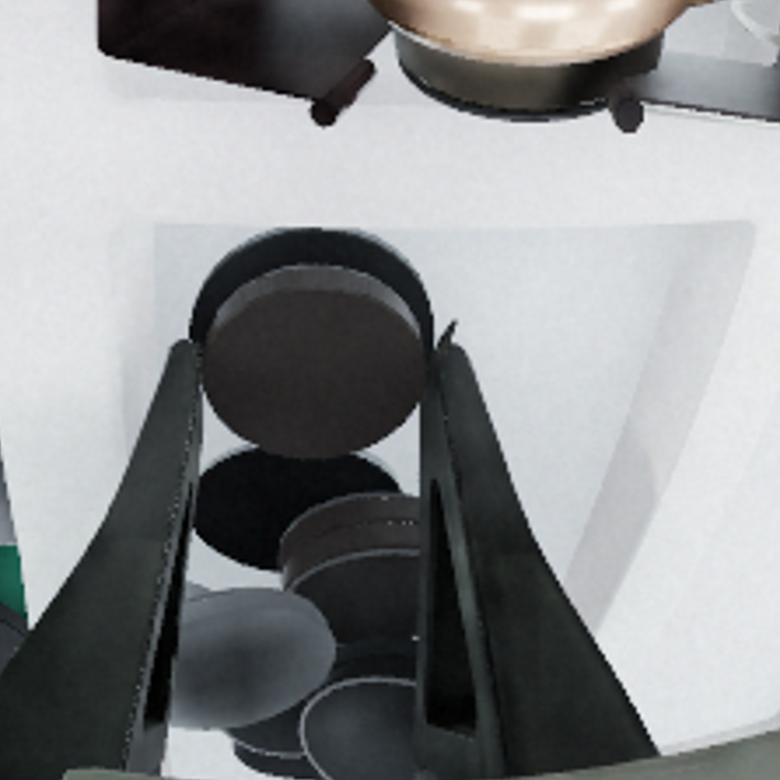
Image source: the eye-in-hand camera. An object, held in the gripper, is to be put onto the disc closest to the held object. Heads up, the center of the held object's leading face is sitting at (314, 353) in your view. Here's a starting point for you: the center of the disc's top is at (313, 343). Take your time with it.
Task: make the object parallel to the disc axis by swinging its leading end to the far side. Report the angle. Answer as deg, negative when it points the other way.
0

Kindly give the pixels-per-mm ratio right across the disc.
6.2

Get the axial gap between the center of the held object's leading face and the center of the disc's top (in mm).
2.6 mm

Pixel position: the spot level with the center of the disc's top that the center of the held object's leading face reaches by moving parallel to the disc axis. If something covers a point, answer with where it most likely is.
(313, 344)
